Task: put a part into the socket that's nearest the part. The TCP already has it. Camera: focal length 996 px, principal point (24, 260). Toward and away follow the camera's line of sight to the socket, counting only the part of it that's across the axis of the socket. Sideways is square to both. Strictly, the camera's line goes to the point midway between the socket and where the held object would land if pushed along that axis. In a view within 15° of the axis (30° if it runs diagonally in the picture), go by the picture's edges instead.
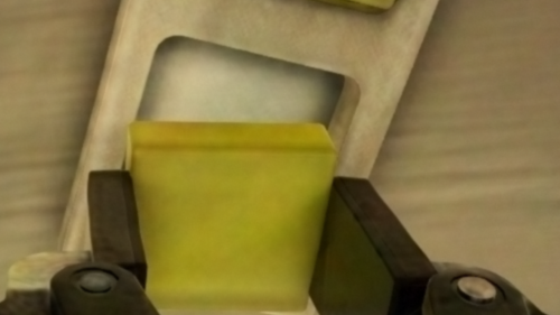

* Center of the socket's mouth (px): (231, 154)
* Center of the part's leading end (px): (215, 202)
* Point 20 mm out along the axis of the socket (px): (247, 189)
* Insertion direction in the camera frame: [0.05, -0.40, 0.91]
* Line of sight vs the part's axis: 32 degrees
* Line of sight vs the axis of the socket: 20 degrees
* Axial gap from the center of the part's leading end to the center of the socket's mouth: 20.2 mm
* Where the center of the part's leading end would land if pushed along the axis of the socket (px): (202, 166)
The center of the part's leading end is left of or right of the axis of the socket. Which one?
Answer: Left
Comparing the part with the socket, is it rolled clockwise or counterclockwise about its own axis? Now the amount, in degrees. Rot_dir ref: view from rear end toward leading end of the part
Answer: 12 degrees counterclockwise
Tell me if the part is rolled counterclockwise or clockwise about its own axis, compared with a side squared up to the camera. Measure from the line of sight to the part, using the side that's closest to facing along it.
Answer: Clockwise
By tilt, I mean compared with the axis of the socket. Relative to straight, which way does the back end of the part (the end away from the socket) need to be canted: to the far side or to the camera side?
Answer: Camera side
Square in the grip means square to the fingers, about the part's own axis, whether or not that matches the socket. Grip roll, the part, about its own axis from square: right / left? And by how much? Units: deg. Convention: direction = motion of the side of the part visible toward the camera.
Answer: 1 degree left
